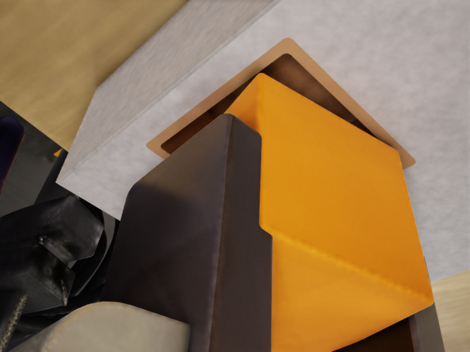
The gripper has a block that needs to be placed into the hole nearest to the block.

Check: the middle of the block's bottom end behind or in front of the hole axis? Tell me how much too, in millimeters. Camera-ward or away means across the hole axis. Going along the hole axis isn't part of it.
0.3 mm behind

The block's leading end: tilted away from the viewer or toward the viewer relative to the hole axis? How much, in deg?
0°

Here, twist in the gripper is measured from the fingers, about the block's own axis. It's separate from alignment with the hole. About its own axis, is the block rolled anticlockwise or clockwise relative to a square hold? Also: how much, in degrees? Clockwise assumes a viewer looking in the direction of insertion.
9° anticlockwise

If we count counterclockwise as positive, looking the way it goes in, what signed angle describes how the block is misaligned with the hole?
11°

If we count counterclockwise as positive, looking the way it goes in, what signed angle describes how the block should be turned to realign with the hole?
-11°

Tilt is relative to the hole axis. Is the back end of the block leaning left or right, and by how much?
Right, 4°

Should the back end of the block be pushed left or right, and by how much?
Left, 4°
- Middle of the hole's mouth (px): (278, 153)
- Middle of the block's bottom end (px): (278, 164)
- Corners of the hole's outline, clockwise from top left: (158, 146), (287, 51), (402, 161), (272, 226)
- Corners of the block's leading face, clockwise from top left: (260, 68), (400, 150), (292, 232), (166, 177)
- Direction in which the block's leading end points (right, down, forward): [0.04, -0.74, 0.67]
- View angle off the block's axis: 46°
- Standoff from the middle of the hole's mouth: 2.0 mm
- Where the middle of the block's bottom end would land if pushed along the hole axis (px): (279, 155)
